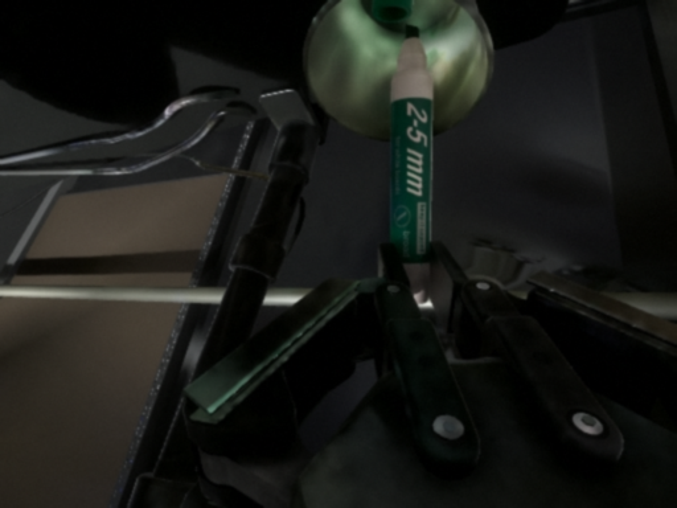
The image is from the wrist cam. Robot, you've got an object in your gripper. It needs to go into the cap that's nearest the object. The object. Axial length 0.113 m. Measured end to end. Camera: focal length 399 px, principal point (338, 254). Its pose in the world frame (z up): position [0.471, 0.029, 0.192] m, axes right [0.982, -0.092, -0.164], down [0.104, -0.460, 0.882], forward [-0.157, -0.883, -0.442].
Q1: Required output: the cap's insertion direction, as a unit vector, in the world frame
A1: [-0.04, 0.56, -0.82]
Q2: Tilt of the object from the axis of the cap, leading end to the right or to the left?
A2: Left
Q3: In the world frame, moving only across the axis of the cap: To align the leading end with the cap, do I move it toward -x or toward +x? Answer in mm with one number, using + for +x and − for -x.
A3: -8.0
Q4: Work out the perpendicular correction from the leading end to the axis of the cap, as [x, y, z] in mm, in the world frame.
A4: [-8.0, -2.7, -1.5]
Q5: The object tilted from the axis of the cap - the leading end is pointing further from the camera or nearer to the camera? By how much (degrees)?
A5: Further, 1°
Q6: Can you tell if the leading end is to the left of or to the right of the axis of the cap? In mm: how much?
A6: Right, 7.9 mm
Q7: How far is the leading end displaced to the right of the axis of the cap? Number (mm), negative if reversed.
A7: +7.9
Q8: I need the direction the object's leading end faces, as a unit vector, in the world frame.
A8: [-0.10, 0.55, -0.83]
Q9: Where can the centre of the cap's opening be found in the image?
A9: (391, 13)
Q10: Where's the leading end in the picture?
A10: (410, 24)
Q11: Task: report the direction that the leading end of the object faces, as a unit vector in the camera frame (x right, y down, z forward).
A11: [-0.01, -0.99, -0.10]
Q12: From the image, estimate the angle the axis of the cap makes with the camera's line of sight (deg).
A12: 66°
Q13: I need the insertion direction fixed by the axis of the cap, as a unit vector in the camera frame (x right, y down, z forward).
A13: [0.05, -0.99, -0.13]
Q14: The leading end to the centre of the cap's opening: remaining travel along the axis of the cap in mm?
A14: 5.5 mm
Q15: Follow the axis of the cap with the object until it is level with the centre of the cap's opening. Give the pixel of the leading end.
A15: (411, 9)
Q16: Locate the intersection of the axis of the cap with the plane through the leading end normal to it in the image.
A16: (391, 28)
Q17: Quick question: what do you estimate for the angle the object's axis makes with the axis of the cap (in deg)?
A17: 3°
